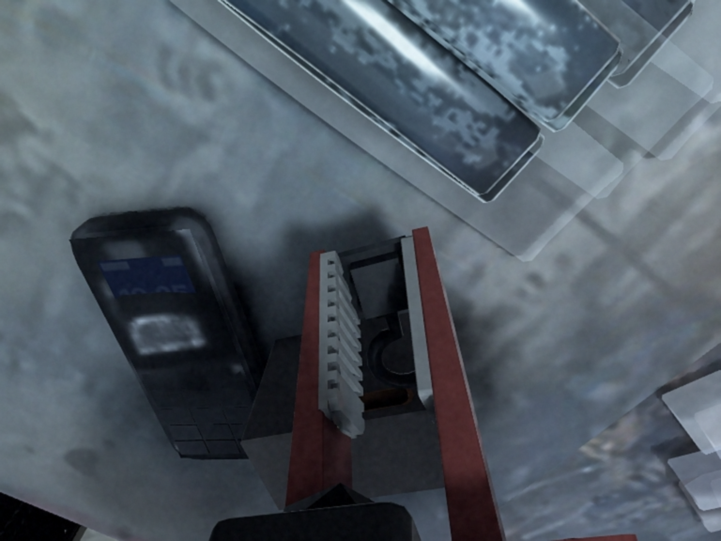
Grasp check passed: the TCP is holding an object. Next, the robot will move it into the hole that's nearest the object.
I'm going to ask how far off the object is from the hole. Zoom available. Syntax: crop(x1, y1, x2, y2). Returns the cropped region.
crop(270, 230, 540, 500)
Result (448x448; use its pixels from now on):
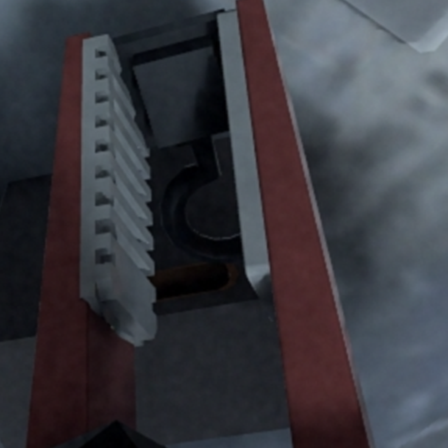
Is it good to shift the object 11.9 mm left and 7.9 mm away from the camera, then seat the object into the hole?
No. Swing the object's rear end 6 degrees towards the camera, pivoting on its leading end. Twist it 5 degrees clockwise, as seen from its rear end. Then make that move, and guide it straight in.
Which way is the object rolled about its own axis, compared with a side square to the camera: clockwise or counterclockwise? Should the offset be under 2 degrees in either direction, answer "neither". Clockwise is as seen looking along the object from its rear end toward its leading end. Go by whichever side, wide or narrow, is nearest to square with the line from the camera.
clockwise
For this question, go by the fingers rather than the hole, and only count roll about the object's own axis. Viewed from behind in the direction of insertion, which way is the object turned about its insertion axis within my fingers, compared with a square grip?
Anticlockwise
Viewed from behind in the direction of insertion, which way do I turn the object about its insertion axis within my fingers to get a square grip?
Clockwise
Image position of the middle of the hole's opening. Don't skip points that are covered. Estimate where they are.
x=171, y=283
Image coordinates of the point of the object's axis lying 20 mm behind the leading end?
x=205, y=160
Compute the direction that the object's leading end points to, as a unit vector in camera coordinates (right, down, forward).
[0.27, 0.89, 0.36]
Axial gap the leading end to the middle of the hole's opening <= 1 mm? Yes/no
no
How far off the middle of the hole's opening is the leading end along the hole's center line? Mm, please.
6.8 mm
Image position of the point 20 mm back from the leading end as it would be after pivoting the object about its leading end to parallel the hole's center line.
x=204, y=168
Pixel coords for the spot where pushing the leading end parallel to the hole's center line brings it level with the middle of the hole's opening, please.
x=244, y=289
